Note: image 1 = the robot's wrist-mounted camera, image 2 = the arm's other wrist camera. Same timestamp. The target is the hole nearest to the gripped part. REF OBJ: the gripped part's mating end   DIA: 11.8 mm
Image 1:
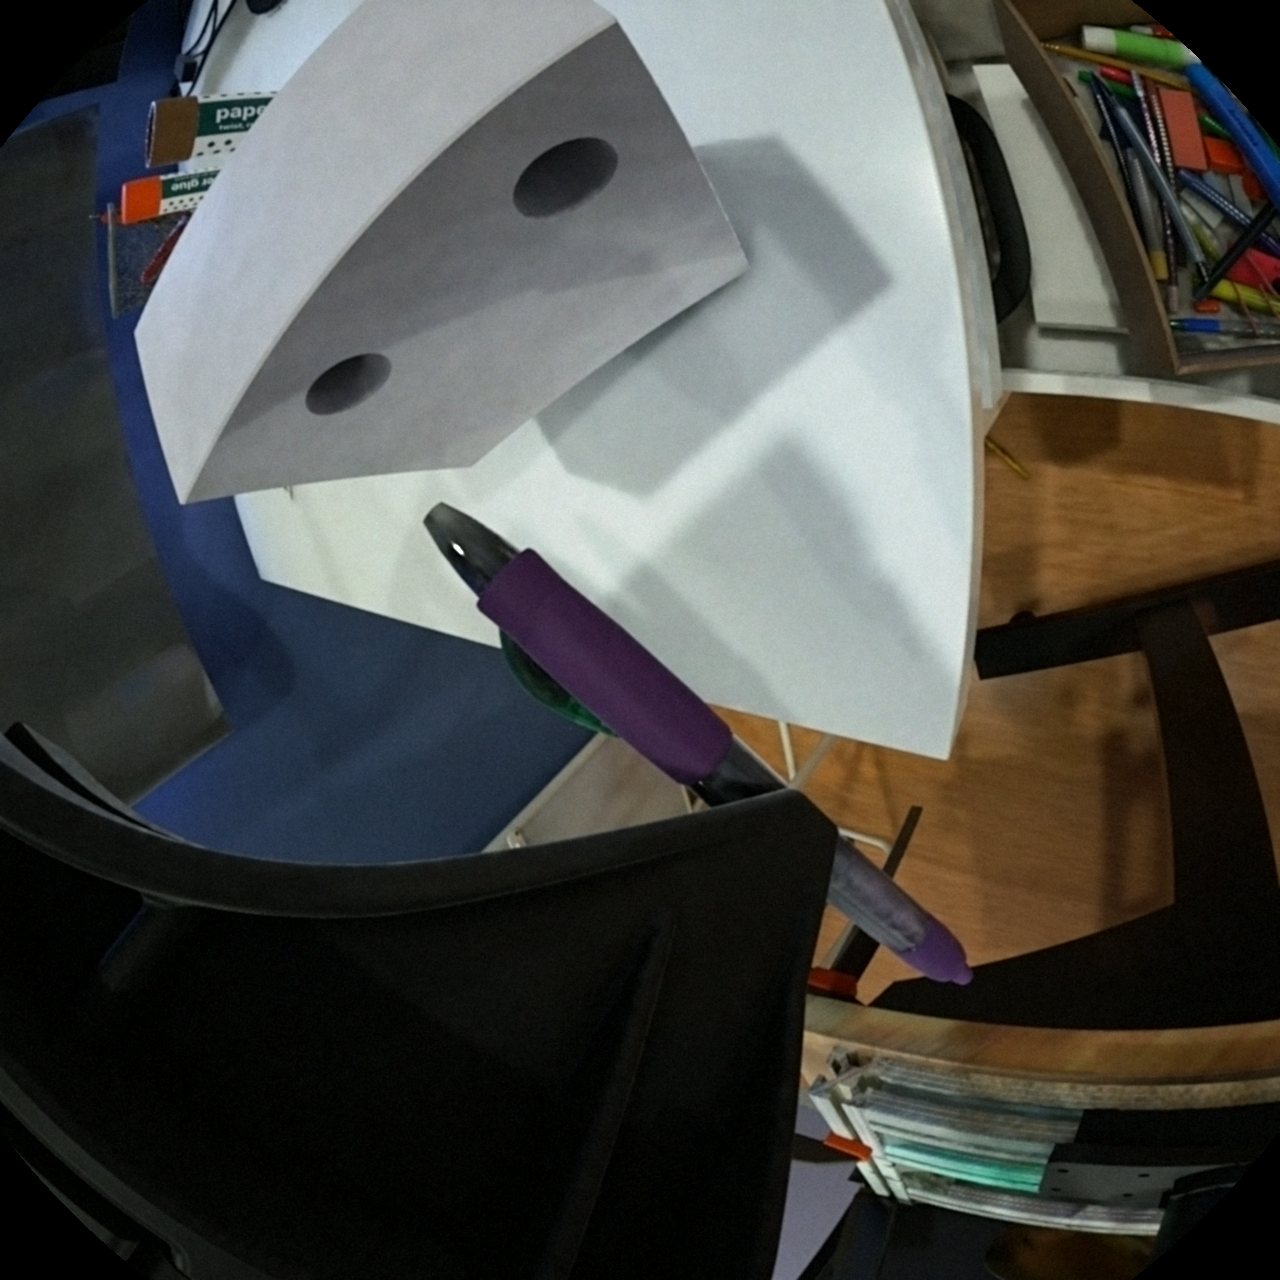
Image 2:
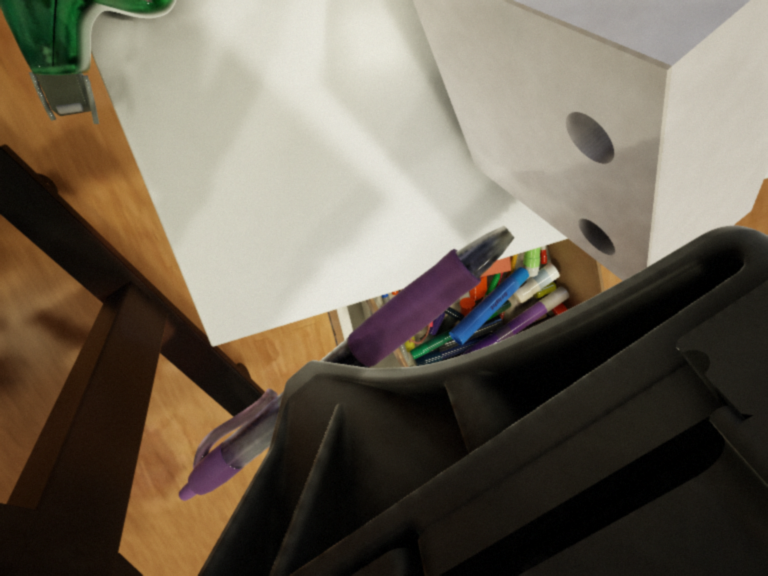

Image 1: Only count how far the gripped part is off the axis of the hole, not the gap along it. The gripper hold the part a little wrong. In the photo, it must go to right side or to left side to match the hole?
Left side

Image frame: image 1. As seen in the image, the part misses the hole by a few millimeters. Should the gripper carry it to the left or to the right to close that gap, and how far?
To the left, 2.6 mm

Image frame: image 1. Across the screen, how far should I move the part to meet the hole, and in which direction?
2.6 mm to the left

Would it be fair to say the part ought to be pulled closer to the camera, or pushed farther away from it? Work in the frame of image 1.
pushed

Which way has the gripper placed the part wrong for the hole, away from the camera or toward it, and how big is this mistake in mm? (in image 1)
Toward the camera, 5.3 mm.

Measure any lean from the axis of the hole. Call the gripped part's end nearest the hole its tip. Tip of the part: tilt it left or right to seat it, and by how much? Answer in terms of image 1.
Right by 17°
